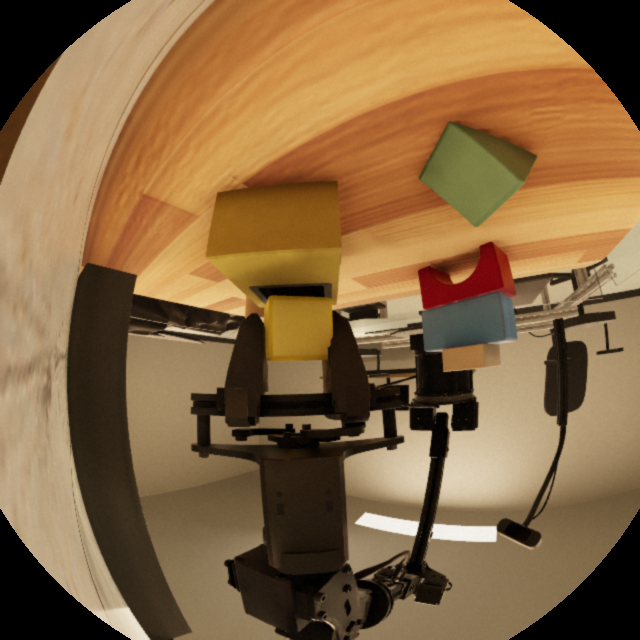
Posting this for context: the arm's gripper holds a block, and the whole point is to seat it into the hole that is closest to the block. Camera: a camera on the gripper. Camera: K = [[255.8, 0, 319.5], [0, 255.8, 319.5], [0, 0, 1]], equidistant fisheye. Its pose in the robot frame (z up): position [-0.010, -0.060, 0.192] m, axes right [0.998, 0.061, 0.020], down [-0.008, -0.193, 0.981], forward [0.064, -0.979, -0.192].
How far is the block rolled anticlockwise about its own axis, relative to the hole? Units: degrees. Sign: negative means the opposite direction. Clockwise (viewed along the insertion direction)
-19
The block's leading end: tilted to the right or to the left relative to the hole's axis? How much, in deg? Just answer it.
Left, 1°
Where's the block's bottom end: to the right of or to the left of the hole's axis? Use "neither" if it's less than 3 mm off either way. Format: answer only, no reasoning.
neither
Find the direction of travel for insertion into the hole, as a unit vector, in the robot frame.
[0.00, 0.00, -1.00]
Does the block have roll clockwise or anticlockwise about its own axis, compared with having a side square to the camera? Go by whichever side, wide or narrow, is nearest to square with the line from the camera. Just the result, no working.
Clockwise
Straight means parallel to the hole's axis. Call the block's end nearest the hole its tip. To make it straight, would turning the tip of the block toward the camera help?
No
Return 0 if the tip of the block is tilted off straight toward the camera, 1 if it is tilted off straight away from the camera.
0
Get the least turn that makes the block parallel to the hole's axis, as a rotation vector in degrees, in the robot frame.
[-3, -1, 0]
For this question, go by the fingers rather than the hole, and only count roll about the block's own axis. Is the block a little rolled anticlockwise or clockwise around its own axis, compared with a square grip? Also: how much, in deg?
Clockwise, 10°
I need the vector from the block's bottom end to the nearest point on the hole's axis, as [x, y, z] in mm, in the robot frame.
[-0.5, -0.3, 0.0]
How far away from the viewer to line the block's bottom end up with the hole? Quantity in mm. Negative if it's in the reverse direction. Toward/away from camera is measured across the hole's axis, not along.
+0.3
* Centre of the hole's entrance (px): [294, 296]
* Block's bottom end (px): [295, 301]
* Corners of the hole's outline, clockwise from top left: [257, 288], [323, 285], [325, 302], [271, 304]
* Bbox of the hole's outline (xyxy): [257, 285, 325, 304]
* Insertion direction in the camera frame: [-0.02, -0.98, 0.19]
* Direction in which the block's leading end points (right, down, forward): [-0.03, -0.99, 0.13]
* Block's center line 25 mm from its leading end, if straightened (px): [295, 351]
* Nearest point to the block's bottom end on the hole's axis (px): [294, 301]
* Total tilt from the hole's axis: 4°
